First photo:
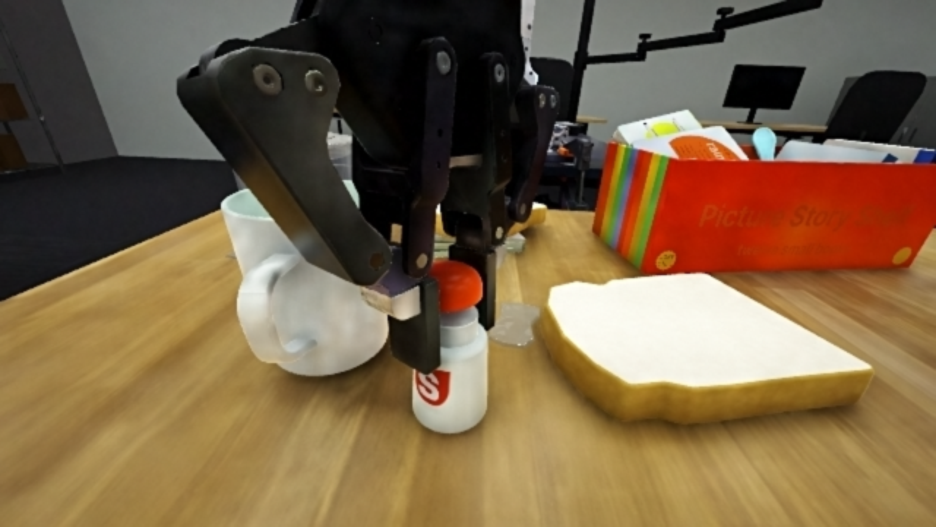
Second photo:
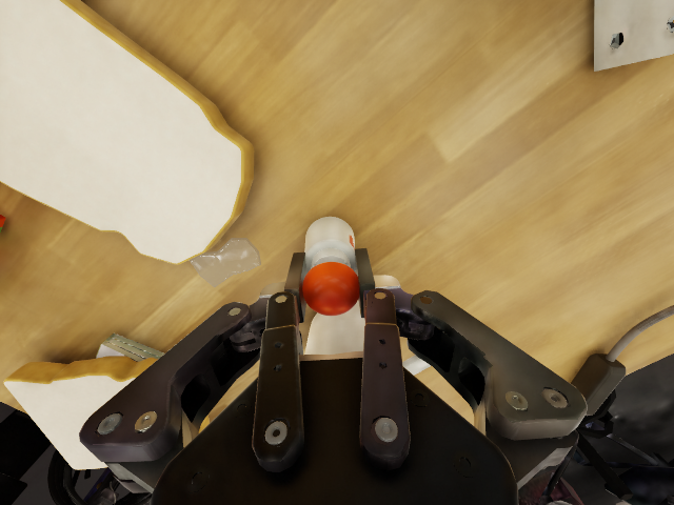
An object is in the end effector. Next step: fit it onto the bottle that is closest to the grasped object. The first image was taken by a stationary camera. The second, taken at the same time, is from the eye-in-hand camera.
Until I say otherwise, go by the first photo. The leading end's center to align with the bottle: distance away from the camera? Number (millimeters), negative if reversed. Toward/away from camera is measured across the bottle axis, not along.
-2.2
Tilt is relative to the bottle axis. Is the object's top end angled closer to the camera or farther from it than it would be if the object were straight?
It's angled farther from the camera.
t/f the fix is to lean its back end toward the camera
true
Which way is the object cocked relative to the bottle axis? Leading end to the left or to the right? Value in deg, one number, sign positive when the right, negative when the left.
1
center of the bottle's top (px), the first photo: (451, 311)
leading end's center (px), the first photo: (445, 294)
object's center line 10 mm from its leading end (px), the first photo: (445, 271)
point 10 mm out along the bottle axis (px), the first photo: (452, 290)
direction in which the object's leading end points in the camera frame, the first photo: [-0.01, 0.92, 0.38]
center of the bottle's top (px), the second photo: (331, 274)
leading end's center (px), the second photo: (331, 285)
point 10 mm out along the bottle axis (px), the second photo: (331, 283)
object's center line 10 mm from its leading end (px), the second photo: (331, 297)
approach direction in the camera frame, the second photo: [-0.04, -0.42, 0.91]
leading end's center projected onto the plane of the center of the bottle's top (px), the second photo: (331, 279)
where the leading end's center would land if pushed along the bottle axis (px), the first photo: (445, 308)
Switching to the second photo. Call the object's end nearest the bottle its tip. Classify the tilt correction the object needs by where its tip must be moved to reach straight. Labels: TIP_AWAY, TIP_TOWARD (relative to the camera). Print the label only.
TIP_AWAY
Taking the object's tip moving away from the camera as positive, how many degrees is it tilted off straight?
-3°
